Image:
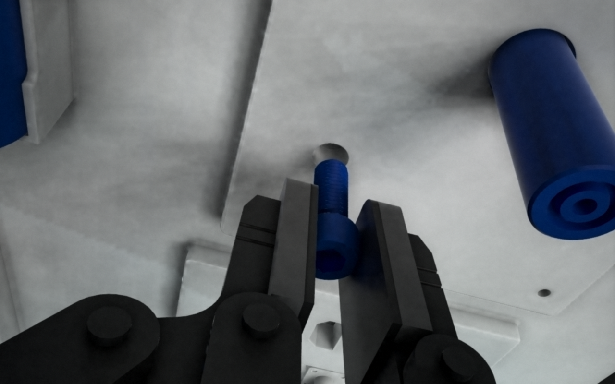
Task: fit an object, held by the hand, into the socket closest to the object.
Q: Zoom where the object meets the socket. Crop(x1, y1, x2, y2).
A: crop(220, 100, 410, 290)
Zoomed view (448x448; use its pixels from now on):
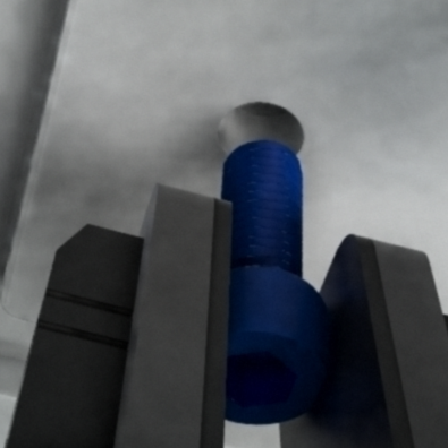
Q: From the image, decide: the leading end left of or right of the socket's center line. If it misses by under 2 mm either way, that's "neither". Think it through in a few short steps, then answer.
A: Leading end at [262, 171], socket at [260, 136]
Gap along the axis ≈ 5.7 mm
Pushed straight in, it lands at [266, 135]
Its miss has a component of 5.6 px right
Scale that way ≈ 9.41 px/mm
Offset = 5.6 / 9.41 = 0.6 mm
=> neither
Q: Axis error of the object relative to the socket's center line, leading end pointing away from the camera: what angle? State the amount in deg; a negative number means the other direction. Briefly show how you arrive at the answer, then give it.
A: Leading end at [262, 171]
20 mm back along its center line: [257, 313]
If it were straight, that would be at [248, 315]
The difference has a component of 3.1 px towards the camera
At about 7.3 px/mm, that's 3.1 / 7.3 = 0.4 mm
Its tail end leans asin(0.4 / 20) = 1° that way, so its leading end points away from the camera
=> 1
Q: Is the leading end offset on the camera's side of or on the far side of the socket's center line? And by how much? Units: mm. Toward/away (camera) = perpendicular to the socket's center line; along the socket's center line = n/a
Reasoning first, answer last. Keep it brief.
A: Leading end at [262, 171], socket at [260, 136]
Gap along the axis ≈ 5.7 mm
Pushed straight in, it lands at [266, 135]
Its miss has a component of 1.6 px towards the camera
Scale that way ≈ 7.2 px/mm
Offset = 1.6 / 7.2 = 0.2 mm
=> Camera's side, 0.2 mm
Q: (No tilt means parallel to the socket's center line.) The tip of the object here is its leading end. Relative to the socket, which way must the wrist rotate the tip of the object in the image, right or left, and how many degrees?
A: Right, 2 degrees
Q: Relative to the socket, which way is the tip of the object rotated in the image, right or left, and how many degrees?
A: Left, 2 degrees
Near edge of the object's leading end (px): [266, 139]
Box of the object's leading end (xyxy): [223, 140, 302, 200]
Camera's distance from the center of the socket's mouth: 13.3 cm
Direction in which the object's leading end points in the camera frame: [0.06, -0.68, 0.73]
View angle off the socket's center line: 40 degrees
